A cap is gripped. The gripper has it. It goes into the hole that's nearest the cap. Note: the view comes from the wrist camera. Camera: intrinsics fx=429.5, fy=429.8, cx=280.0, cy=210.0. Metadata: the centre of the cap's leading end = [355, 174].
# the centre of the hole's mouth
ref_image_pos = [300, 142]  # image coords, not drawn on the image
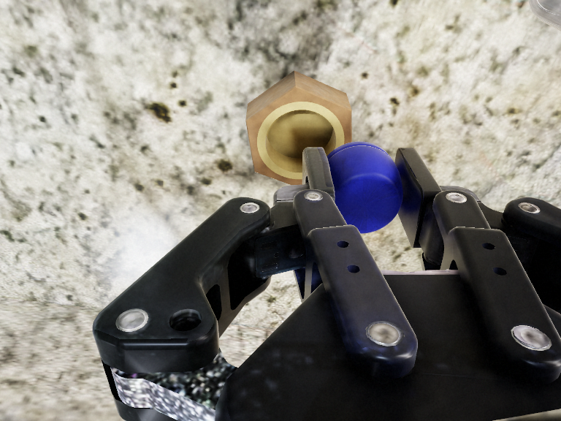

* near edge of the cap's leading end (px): [350, 140]
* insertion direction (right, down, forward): [-0.01, -0.61, 0.79]
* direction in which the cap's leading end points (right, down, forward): [-0.01, -0.55, 0.84]
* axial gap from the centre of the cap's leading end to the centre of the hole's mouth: 31 mm
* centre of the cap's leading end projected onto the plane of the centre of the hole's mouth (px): [345, 137]
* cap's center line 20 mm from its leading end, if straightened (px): [363, 204]

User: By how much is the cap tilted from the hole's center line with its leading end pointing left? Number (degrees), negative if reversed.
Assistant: 1

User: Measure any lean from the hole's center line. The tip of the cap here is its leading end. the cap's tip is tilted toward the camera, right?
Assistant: no

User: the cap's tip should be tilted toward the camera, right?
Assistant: yes
